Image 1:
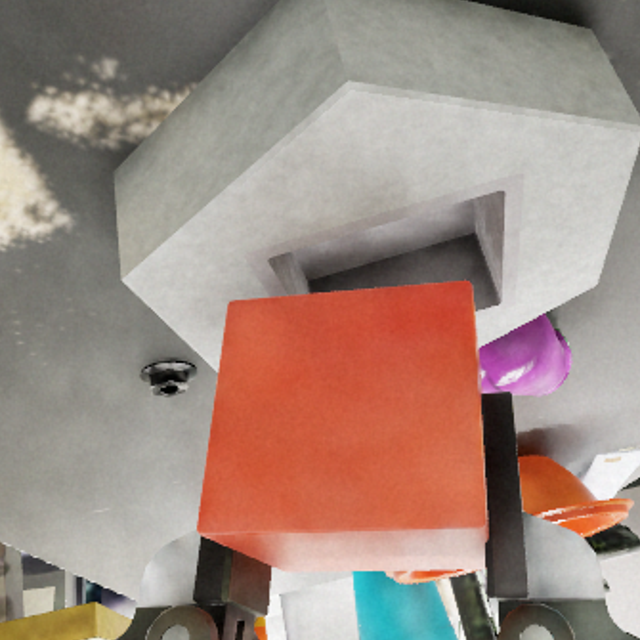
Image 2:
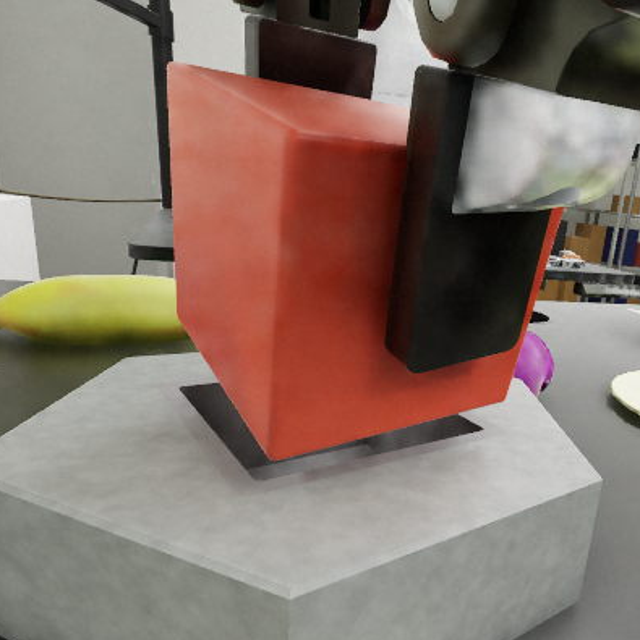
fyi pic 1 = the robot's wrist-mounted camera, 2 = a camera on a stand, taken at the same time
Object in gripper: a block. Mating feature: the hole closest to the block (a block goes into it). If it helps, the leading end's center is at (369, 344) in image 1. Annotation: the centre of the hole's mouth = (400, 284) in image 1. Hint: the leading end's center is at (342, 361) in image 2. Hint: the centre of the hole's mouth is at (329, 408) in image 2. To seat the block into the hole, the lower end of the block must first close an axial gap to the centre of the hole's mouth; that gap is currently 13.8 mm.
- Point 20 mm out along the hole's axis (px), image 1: (423, 361)
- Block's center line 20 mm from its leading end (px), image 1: (367, 431)
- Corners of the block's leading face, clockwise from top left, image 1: (226, 298), (471, 277), (481, 380), (297, 391)
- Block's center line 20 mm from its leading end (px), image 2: (355, 263)
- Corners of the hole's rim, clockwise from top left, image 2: (177, 386), (371, 366), (486, 429), (256, 482)
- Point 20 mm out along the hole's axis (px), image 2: (333, 317)
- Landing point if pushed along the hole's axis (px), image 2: (339, 427)
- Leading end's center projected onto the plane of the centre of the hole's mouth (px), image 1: (355, 291)

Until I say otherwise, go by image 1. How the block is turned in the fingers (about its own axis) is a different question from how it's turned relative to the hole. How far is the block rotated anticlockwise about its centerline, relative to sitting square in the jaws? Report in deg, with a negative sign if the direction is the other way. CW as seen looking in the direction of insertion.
0

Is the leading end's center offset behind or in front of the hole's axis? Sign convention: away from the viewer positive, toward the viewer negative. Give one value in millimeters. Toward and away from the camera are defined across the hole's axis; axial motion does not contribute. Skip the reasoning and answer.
-2.5

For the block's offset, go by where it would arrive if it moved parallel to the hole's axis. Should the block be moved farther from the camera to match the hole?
Yes

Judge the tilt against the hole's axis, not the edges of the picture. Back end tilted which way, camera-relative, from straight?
Toward the camera.

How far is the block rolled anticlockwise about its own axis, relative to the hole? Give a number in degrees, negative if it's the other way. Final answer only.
1

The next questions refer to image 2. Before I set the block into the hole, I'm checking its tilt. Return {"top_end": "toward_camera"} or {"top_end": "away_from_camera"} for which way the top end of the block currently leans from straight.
{"top_end": "toward_camera"}

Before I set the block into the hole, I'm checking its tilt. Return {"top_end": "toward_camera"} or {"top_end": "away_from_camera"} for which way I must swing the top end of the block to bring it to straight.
{"top_end": "away_from_camera"}
